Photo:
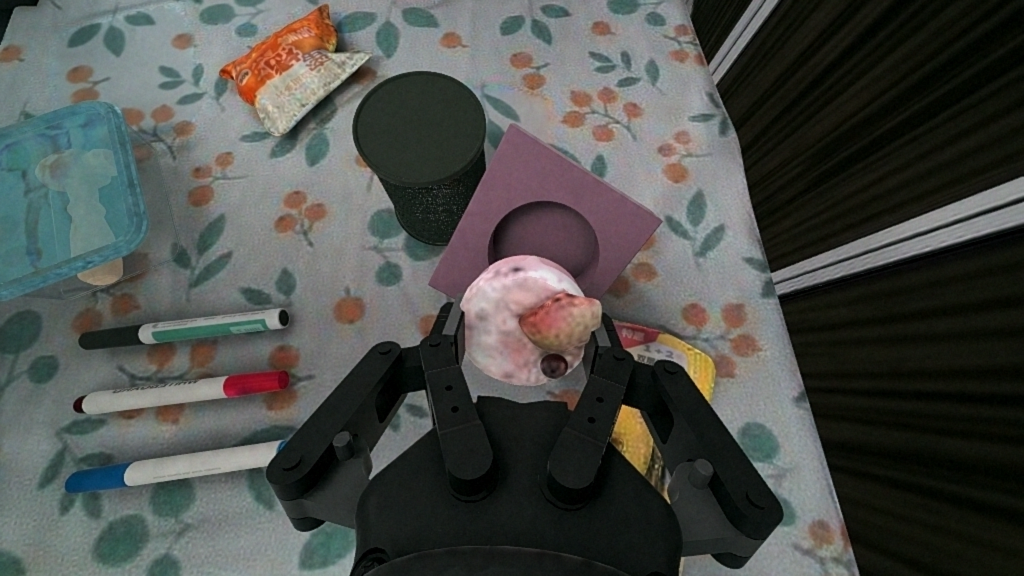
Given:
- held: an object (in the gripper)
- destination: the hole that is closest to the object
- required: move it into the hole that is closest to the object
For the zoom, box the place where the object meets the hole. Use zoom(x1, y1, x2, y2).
zoom(370, 120, 630, 380)
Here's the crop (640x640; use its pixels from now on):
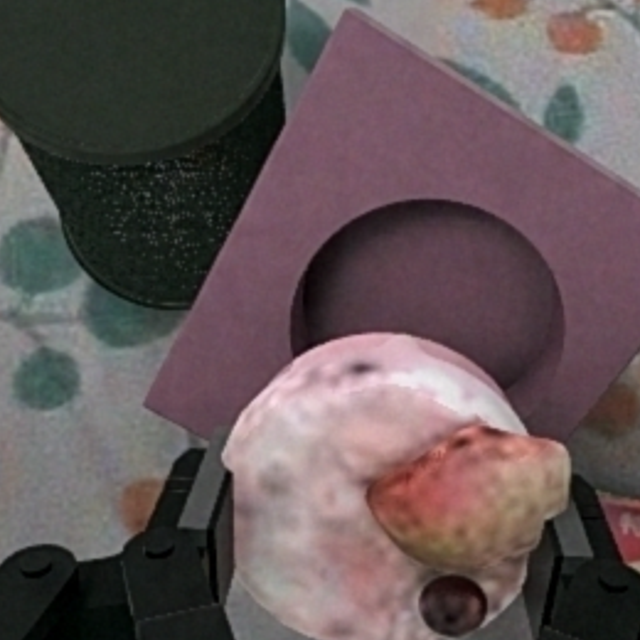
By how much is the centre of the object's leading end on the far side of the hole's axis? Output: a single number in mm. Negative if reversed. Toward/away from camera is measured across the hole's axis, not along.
17
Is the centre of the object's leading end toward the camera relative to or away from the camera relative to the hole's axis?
Away
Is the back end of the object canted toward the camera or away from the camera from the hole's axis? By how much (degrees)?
1.4° away
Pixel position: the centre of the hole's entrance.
(425, 337)
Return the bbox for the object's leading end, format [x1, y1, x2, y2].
[249, 330, 524, 569]
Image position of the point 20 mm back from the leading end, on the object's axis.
(378, 508)
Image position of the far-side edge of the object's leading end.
(377, 569)
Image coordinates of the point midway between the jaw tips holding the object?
(382, 479)
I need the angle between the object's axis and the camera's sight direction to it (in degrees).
30.5
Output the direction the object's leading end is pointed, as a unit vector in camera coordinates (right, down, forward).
[0.09, -0.46, 0.88]
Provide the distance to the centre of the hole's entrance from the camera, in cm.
21.4 cm
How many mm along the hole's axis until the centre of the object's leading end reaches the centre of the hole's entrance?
35 mm
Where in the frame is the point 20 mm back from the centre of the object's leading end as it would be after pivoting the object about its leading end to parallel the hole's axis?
(378, 506)
